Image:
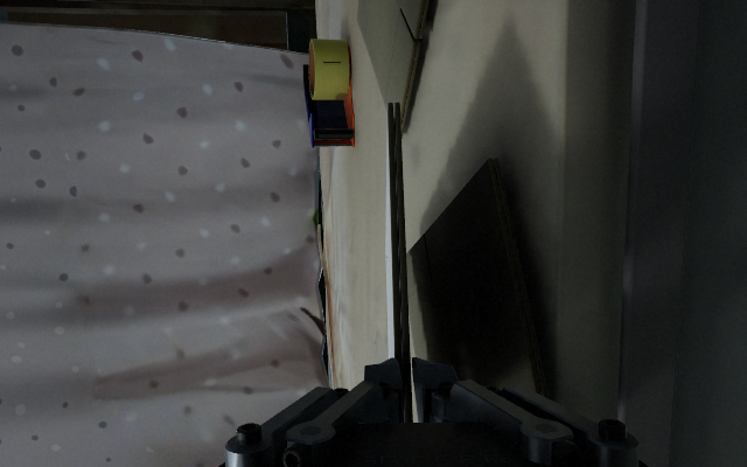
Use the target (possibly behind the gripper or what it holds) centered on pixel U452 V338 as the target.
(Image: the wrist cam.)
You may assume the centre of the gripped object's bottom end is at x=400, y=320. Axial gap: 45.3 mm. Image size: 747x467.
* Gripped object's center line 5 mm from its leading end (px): x=392, y=320
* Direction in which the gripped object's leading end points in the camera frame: [1.00, -0.02, -0.01]
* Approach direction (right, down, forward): [0.98, -0.05, 0.21]
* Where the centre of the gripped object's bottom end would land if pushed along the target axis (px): x=468, y=314
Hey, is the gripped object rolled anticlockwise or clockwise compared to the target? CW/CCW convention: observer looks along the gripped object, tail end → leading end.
Anticlockwise
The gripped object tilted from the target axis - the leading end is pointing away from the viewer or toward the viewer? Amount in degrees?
Toward, 12.2 degrees
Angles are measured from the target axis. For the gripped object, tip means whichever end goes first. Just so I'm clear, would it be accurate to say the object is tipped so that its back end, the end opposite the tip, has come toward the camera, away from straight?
No
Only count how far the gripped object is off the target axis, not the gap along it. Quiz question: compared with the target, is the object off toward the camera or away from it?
Toward it
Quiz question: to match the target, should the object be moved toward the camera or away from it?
Away from it
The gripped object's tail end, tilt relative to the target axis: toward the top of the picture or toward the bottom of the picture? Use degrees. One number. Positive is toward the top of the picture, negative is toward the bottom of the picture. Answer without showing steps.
4.6
